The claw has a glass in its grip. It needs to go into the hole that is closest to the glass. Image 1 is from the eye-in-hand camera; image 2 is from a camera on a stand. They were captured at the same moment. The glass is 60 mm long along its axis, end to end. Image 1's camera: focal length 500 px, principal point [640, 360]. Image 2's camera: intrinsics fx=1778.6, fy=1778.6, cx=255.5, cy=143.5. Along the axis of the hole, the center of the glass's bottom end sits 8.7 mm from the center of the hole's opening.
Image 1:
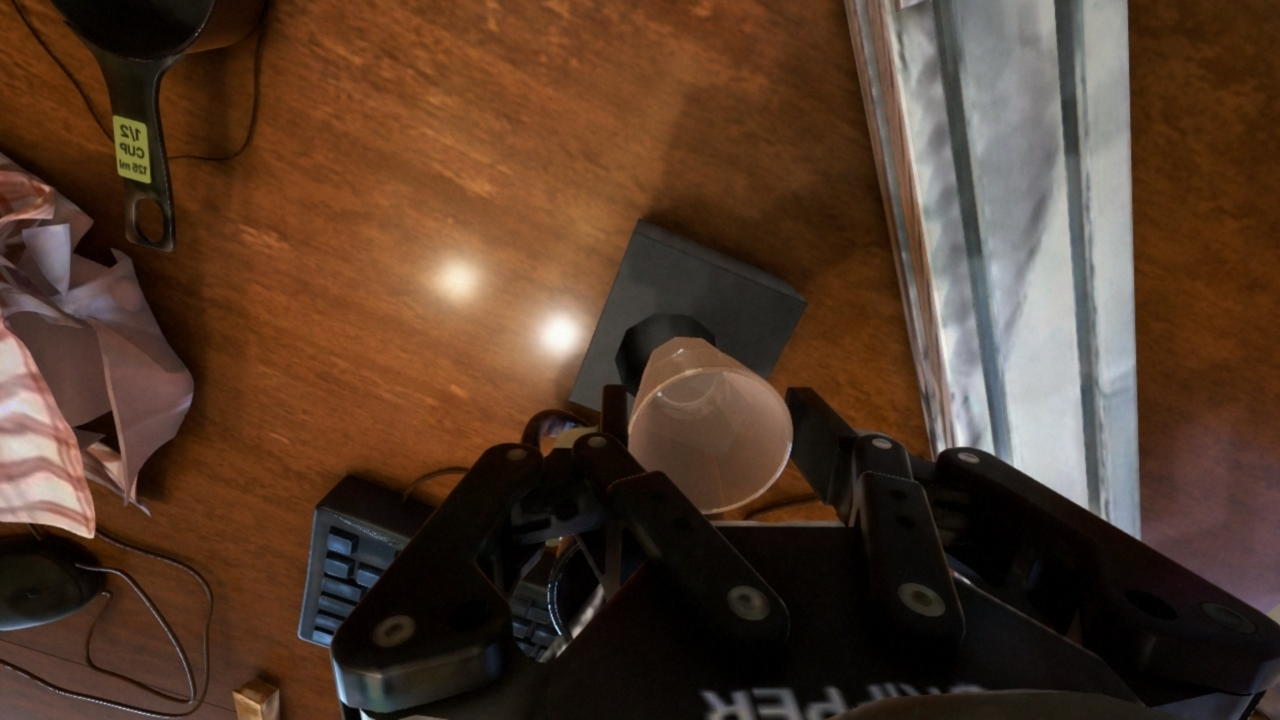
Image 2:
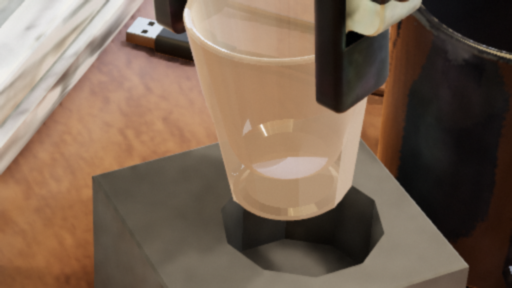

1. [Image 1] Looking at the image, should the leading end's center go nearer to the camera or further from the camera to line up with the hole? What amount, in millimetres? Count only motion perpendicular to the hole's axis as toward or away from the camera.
nearer, 2.2 mm
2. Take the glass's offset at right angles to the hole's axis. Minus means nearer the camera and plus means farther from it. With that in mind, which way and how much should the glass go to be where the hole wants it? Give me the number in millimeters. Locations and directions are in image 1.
-2.2 mm
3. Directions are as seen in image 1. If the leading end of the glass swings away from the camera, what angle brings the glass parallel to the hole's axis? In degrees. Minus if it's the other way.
-1
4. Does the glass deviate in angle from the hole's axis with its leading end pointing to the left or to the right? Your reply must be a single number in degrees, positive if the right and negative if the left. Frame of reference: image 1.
-6
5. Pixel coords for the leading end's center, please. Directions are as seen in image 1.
[684, 374]
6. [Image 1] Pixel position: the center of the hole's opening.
[668, 363]
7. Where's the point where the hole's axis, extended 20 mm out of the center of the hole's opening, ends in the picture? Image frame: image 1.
[669, 381]
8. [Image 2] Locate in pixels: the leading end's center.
[289, 185]
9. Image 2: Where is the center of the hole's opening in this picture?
[302, 221]
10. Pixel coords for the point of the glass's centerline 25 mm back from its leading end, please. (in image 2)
[286, 113]
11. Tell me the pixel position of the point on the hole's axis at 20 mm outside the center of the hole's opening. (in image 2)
[306, 167]
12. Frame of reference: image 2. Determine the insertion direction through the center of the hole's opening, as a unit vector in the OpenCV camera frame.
[-0.04, 0.78, 0.62]
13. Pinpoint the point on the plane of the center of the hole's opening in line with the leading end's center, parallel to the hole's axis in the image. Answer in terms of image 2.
[288, 208]
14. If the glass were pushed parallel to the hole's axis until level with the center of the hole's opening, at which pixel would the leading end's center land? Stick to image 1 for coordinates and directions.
[683, 366]
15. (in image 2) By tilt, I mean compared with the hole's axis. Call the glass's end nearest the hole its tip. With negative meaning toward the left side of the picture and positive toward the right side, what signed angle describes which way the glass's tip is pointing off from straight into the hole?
+5°
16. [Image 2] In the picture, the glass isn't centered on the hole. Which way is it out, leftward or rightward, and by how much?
Leftward, 4.3 mm
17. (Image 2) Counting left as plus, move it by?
-4.3 mm
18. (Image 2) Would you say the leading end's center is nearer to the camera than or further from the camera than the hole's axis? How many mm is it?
further, 5.5 mm
